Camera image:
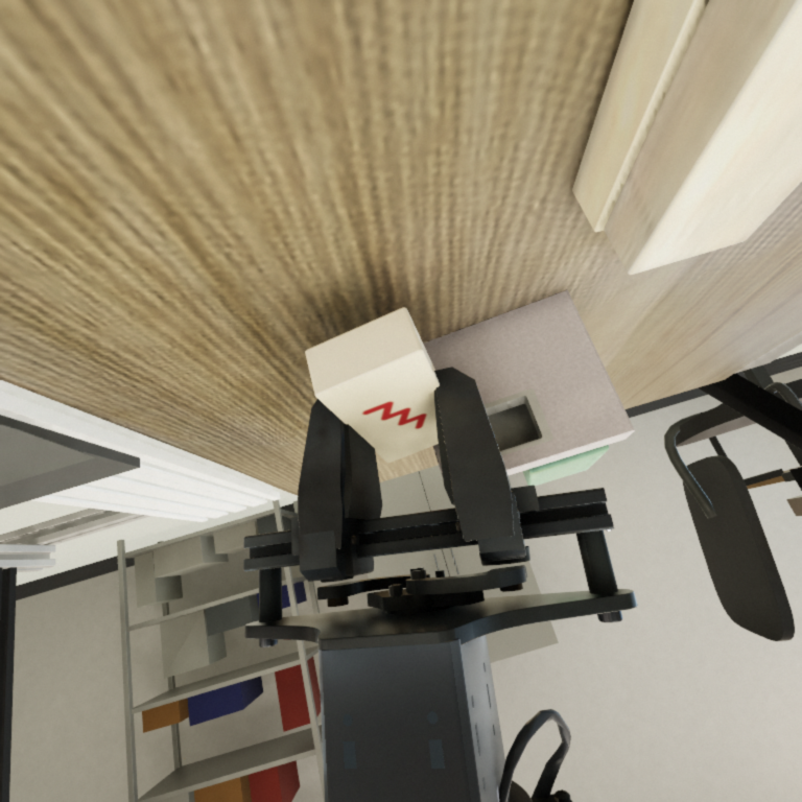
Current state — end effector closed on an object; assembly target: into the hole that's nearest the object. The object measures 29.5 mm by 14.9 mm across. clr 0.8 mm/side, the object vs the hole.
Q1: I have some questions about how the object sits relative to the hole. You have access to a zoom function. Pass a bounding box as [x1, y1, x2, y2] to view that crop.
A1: [240, 240, 630, 630]
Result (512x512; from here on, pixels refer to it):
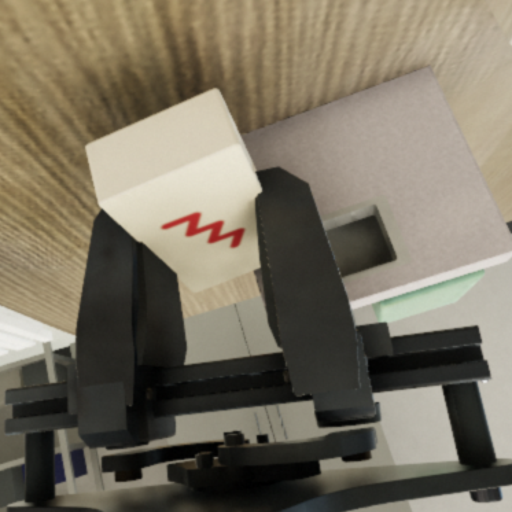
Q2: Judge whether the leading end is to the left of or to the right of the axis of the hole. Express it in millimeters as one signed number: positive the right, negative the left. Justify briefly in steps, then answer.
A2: Leading end at (235, 251), hole at (331, 249)
Gap along the axis ≈ 2.7 mm
Pushed straight in, it lands at (237, 253)
Its miss has a component of 94.3 px to the left
Scale that way ≈ 3.57 px/mm
Offset = 94.3 / 3.57 = 26.4 mm
Answer: -26.4
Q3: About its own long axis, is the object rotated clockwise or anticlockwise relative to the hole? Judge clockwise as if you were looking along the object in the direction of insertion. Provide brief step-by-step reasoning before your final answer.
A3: Across its leading end, its midline runs from (187, 271) to (283, 232)
Matched to the hole, that would run from (186, 268) to (285, 235)
So it's rolled about 4° anticlockwise
Answer: Anticlockwise
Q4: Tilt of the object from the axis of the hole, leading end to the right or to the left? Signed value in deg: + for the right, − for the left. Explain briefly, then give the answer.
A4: Leading end at (235, 251)
50 mm back along its center line: (176, 168)
If it were straight, that would be at (182, 198)
The difference has a component of 7.1 px to the left
At about 4.73 px/mm, that's 7.1 / 4.73 = 1.5 mm
Its back end leans asin(1.5 / 50) = 2° that way, so its leading end points to the right
Answer: +2
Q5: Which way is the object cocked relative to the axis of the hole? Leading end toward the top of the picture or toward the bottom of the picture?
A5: Down
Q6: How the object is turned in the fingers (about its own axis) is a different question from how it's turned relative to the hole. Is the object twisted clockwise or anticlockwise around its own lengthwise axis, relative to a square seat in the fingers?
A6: Anticlockwise
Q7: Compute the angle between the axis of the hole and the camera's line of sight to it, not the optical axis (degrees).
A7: 13°
